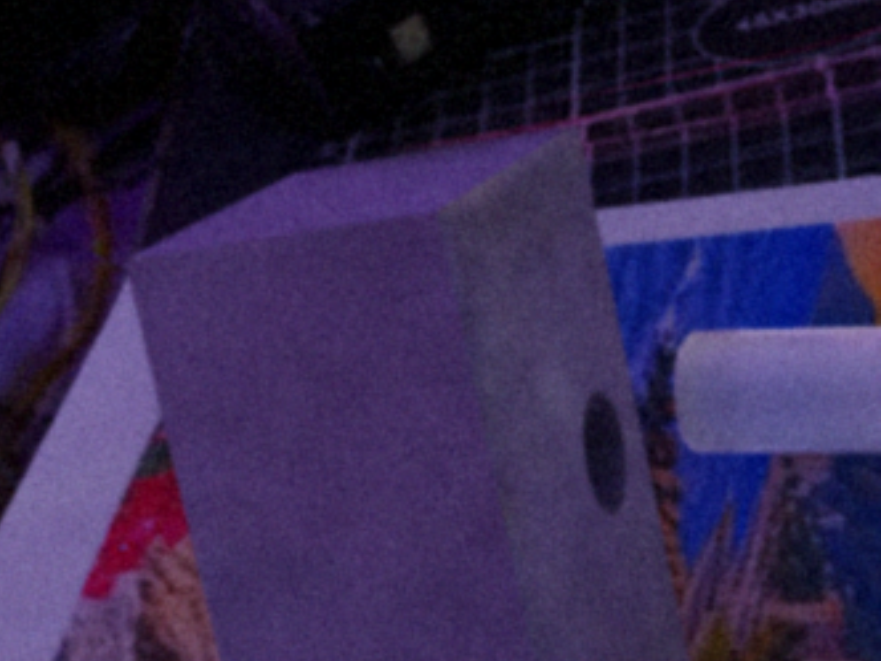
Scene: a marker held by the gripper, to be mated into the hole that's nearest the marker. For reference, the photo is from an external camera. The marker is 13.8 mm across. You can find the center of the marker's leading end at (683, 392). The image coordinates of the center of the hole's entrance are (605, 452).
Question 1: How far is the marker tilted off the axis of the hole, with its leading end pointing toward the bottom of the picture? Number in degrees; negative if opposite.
-4.9

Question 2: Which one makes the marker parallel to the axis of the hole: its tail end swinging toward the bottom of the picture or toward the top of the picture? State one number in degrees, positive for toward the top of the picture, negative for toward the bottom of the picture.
+4.9

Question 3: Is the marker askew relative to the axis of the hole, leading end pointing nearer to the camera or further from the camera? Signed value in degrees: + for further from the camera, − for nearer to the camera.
-5.0

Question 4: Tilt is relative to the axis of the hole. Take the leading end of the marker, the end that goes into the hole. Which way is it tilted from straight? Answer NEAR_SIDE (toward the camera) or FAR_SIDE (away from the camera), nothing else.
NEAR_SIDE

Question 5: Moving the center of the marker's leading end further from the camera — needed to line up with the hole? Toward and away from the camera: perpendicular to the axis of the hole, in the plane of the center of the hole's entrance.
Yes

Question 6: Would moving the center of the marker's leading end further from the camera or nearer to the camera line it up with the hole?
Further
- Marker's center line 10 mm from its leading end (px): (774, 390)
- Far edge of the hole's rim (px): (625, 449)
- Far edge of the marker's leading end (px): (695, 391)
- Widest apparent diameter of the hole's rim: 126 px
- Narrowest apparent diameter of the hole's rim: 40 px
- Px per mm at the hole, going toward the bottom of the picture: 8.4
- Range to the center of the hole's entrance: 28.0 cm
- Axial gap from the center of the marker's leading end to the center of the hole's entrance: 12.2 mm
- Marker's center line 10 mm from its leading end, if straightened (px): (772, 382)
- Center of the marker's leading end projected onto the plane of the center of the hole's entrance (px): (580, 402)
